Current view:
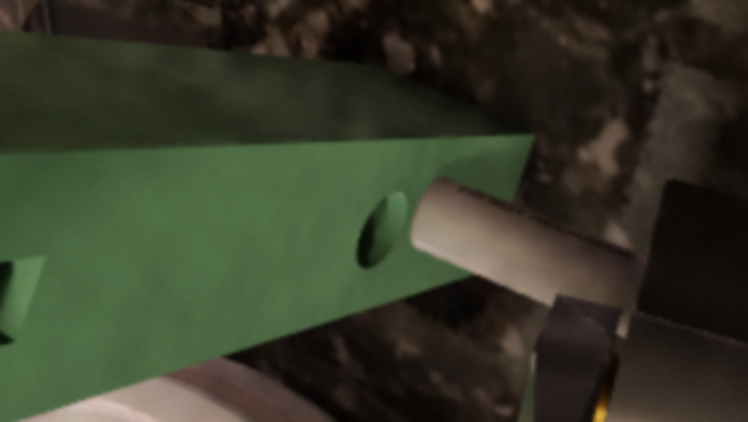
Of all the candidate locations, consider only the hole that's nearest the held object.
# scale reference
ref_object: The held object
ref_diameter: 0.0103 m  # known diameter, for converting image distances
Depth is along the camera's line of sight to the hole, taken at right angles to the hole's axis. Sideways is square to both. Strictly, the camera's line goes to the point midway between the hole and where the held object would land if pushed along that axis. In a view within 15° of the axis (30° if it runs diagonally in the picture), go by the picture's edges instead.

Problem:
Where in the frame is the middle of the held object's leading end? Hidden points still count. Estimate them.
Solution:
[427, 210]

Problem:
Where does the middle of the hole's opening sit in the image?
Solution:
[382, 230]

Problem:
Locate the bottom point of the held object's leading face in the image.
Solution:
[411, 246]

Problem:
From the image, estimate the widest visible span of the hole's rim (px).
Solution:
84

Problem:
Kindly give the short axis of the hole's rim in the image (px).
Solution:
36

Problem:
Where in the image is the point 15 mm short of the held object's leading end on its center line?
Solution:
[522, 249]

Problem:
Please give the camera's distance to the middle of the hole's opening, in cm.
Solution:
14.4 cm

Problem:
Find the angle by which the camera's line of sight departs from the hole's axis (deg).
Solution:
63

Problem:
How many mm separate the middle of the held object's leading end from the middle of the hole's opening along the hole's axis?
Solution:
5.0 mm

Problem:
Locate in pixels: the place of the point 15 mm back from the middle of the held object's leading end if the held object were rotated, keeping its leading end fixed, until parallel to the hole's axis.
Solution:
[519, 255]

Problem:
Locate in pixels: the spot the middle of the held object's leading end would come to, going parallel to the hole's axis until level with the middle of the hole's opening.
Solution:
[398, 196]

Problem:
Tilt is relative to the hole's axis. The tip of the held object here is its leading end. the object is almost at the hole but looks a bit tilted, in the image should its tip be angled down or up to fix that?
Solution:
its tip should be angled up.

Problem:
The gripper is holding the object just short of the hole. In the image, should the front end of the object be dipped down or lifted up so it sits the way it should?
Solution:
up

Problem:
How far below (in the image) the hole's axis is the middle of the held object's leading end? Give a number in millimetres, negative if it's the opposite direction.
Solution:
-5.0

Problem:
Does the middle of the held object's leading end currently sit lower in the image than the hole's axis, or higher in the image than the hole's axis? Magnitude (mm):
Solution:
5.0 mm higher
